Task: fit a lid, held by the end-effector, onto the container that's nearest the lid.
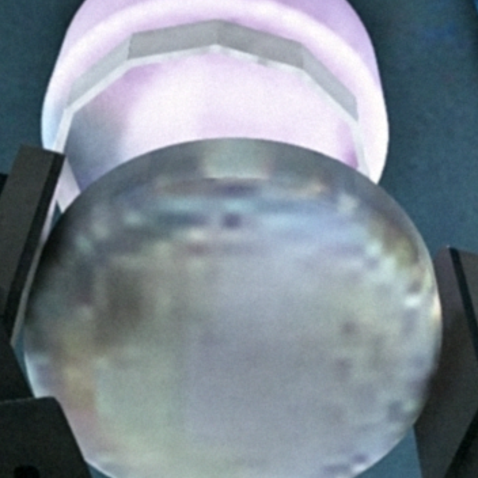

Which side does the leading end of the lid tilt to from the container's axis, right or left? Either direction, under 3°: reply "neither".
neither

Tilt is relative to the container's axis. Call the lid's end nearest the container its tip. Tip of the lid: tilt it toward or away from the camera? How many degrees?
Toward, 7°

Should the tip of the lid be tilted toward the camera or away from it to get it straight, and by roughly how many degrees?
Toward the camera, 7°

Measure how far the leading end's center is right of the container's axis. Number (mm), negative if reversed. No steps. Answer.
5.0
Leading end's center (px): [236, 313]
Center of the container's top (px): [210, 183]
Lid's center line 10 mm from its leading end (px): [235, 357]
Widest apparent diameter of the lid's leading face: 403 px
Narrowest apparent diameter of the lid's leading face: 326 px
